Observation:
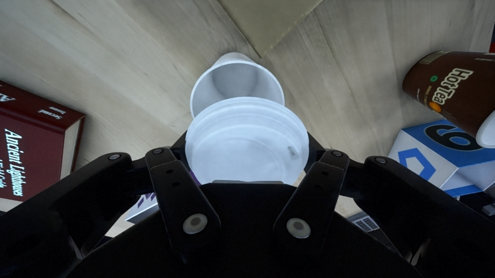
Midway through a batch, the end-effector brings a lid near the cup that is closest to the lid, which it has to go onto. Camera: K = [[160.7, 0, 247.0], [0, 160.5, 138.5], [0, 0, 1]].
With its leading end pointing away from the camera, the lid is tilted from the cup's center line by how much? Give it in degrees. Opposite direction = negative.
1

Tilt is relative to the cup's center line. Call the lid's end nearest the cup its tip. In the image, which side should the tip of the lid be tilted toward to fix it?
Left

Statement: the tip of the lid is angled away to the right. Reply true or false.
true

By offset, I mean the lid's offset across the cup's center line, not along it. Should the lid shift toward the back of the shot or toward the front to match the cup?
Toward the front

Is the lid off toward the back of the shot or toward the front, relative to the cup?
Toward the back

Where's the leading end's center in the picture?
[247, 154]

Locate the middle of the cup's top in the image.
[238, 110]

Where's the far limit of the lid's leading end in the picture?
[250, 190]

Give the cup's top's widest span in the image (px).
95

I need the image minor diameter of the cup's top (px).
86

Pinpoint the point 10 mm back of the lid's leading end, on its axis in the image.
[246, 164]

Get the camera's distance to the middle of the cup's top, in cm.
13.4 cm

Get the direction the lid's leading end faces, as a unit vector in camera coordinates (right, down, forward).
[0.01, -0.61, 0.79]

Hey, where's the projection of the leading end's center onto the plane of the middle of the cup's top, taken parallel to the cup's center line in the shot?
[243, 124]

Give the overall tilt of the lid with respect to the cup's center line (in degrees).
6
